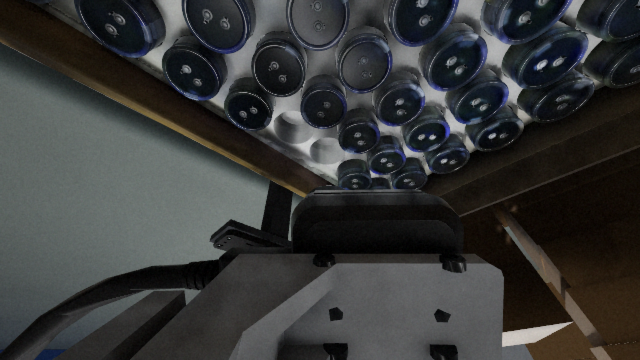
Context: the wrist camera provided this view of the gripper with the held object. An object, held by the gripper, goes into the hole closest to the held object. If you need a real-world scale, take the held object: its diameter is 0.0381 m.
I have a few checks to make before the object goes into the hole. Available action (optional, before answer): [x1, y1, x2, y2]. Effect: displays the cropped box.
[270, 100, 430, 260]
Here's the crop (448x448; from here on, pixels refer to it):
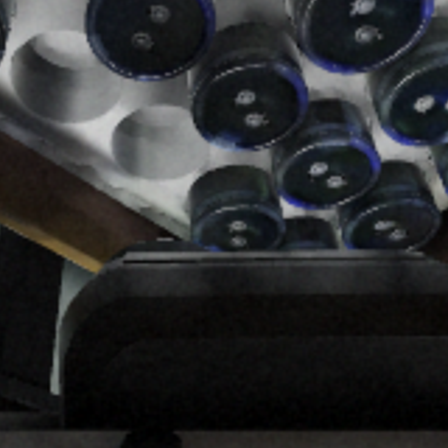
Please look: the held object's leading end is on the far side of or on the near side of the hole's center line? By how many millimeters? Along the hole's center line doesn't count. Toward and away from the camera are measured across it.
9.8 mm to the near side
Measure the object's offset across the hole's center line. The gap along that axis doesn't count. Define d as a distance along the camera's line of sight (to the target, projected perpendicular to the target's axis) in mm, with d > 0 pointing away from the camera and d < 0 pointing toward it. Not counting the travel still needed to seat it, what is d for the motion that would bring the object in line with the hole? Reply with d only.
9.8
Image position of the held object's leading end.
(164, 272)
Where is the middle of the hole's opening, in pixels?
(161, 146)
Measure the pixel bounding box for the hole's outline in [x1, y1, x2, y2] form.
[111, 106, 212, 181]
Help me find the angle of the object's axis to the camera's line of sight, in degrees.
58
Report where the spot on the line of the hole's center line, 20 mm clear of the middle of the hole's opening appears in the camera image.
(162, 183)
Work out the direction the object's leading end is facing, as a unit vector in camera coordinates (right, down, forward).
[0.01, -0.80, 0.60]
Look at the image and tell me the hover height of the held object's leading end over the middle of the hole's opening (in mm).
67.4
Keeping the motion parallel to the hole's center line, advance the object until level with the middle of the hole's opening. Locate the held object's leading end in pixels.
(161, 126)
